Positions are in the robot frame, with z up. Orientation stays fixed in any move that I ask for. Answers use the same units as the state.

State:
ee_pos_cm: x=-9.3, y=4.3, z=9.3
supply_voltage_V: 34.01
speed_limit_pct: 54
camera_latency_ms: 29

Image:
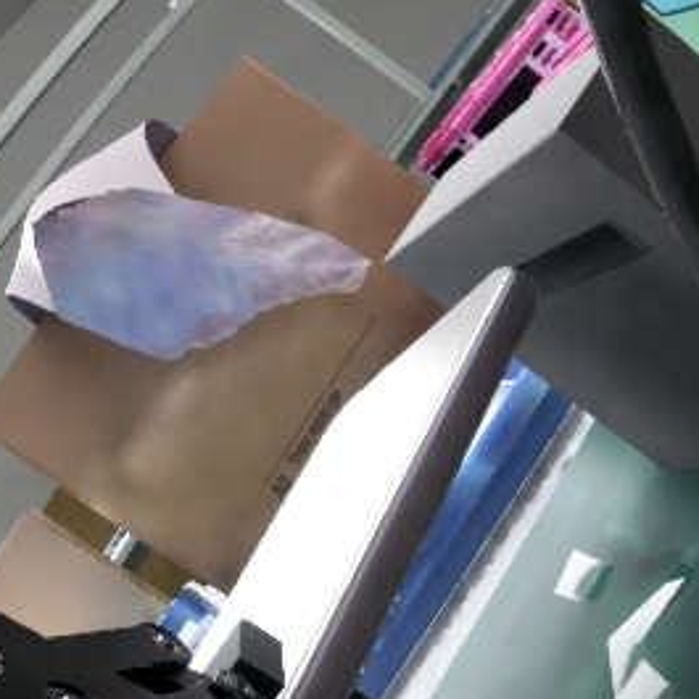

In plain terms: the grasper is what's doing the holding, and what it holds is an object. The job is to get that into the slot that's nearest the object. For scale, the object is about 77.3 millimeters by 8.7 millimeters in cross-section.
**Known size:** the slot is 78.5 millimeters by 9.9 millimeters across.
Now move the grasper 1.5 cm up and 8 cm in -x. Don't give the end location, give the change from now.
x=-8.0, y=0.0, z=1.5
